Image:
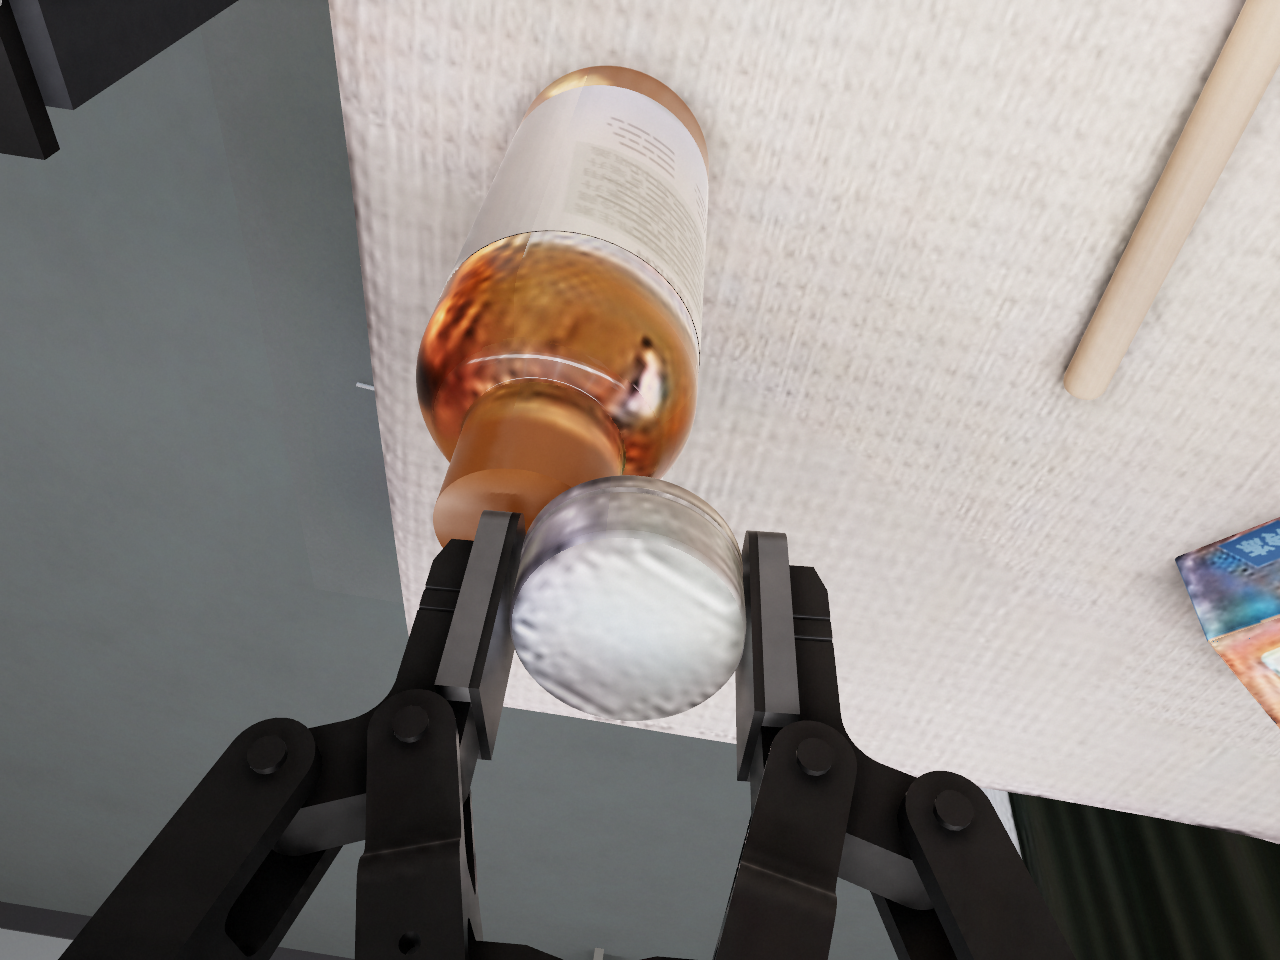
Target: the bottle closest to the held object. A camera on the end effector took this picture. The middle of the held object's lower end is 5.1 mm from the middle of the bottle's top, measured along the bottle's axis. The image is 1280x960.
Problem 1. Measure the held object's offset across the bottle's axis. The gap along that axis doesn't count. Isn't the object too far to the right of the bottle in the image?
Yes

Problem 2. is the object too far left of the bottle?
no

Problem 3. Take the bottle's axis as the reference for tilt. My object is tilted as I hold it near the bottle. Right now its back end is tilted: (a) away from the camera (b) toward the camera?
b

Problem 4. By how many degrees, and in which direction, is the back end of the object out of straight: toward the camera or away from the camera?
14°, toward the camera
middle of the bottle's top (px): (521, 535)
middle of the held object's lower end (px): (631, 571)
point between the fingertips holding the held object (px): (630, 575)
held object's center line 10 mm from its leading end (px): (627, 604)
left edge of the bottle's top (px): (431, 516)
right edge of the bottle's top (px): (610, 554)
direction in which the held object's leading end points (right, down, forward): [0.06, -0.49, 0.87]
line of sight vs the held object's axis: 35°
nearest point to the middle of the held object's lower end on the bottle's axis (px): (516, 555)
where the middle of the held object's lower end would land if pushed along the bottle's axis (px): (634, 550)
